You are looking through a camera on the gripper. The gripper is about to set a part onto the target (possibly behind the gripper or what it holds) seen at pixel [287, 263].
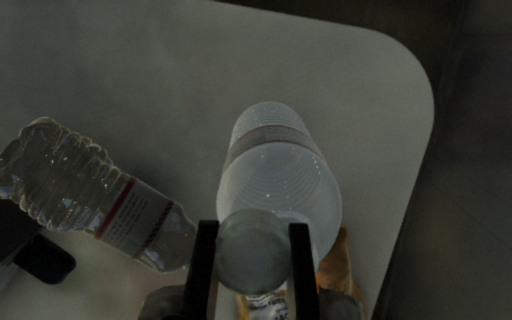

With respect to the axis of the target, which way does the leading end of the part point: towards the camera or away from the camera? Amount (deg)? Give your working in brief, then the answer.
If it were straight, the part would be seen about 31° from end-on
It's seen about 23° from end-on
Its tail end leans 31 - 23 = 8° towards the camera, so its leading end points away from the camera
Answer: away, 8°
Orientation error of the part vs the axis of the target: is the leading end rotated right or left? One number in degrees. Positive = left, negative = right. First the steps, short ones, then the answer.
Leading end at (252, 243)
10 mm back along its center line: (252, 255)
If it were straight, that would be at (251, 259)
The difference has a component of 0.7 px right
At about 2.97 px/mm, that's 0.7 / 2.97 = 0.2 mm
Its tail end leans asin(0.2 / 10) = 1° that way, so its leading end points left
Answer: 1
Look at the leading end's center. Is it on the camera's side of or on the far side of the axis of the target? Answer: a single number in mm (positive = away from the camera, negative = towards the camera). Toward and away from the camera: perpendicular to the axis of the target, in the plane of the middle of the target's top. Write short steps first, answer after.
Leading end at (252, 243), target at (287, 263)
Gap along the axis ≈ 3.7 mm
Pushed straight on, it lands at (252, 238)
Its miss has a component of 27.0 px towards the camera
Scale that way ≈ 2.32 px/mm
Offset = 27.0 / 2.32 = 11.6 mm
Answer: -11.6
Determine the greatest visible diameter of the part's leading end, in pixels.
75 px
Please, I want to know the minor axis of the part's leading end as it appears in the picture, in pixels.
70 px
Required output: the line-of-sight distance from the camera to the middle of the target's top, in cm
14.8 cm
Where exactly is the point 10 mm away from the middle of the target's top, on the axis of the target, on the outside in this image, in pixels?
(289, 279)
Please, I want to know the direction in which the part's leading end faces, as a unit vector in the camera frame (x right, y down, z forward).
[-0.02, -0.18, 0.98]
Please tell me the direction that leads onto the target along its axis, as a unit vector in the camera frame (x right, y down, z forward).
[0.00, -0.31, 0.95]
